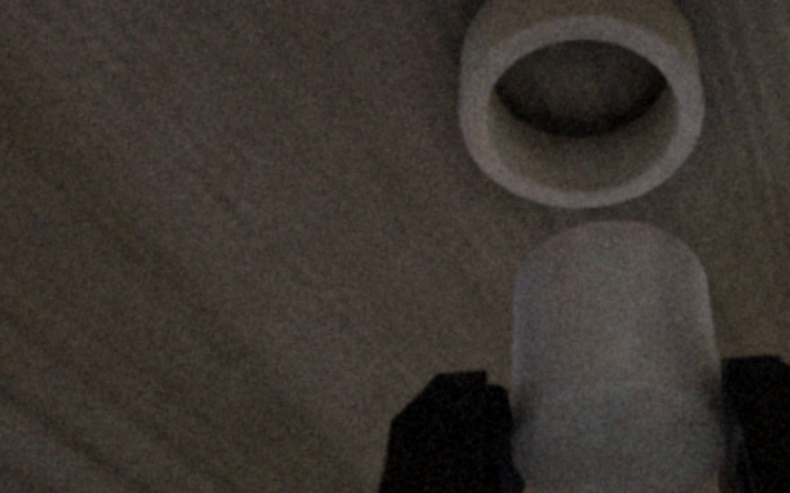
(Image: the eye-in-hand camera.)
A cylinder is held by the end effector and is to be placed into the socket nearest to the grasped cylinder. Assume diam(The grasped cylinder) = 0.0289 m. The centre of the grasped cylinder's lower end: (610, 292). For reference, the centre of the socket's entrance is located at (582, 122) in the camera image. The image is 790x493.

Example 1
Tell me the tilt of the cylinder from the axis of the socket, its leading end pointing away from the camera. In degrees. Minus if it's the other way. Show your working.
Leading end at (610, 292)
30 mm back along its center line: (619, 453)
If it were straight, that would be at (621, 461)
The difference has a component of 8.1 px toward the camera
At about 4.05 px/mm, that's 8.1 / 4.05 = 2.0 mm
Its rear end leans asin(2.0 / 30) = 4° that way, so its leading end points away from the camera
=> +4

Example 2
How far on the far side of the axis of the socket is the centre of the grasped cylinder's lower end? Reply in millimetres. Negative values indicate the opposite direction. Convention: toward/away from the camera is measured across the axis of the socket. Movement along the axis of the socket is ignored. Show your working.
Leading end at (610, 292), socket at (582, 122)
Gap along the axis ≈ 35.2 mm
Pushed straight in, it lands at (600, 135)
Its miss has a component of 14.8 px away from the camera
Scale that way ≈ 4.62 px/mm
Offset = 14.8 / 4.62 = 3.2 mm
=> +3.2

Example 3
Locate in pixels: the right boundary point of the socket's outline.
(678, 116)

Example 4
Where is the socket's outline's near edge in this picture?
(576, 41)

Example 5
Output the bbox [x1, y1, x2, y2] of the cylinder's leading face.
[514, 219, 706, 356]

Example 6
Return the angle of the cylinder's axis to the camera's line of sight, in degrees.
45 deg

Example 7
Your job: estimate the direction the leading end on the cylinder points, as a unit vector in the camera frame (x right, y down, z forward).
[-0.04, -0.75, 0.66]

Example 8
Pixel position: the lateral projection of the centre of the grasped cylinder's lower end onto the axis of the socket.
(590, 279)
